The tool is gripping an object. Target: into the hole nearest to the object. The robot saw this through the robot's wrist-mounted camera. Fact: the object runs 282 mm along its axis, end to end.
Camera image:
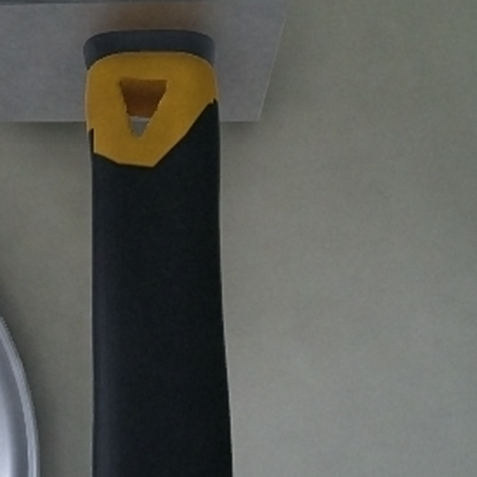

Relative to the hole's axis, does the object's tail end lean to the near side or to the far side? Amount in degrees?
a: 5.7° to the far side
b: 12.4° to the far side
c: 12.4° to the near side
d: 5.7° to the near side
a
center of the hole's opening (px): [149, 58]
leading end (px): [149, 64]
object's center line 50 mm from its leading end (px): [151, 245]
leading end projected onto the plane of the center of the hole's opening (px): [149, 58]
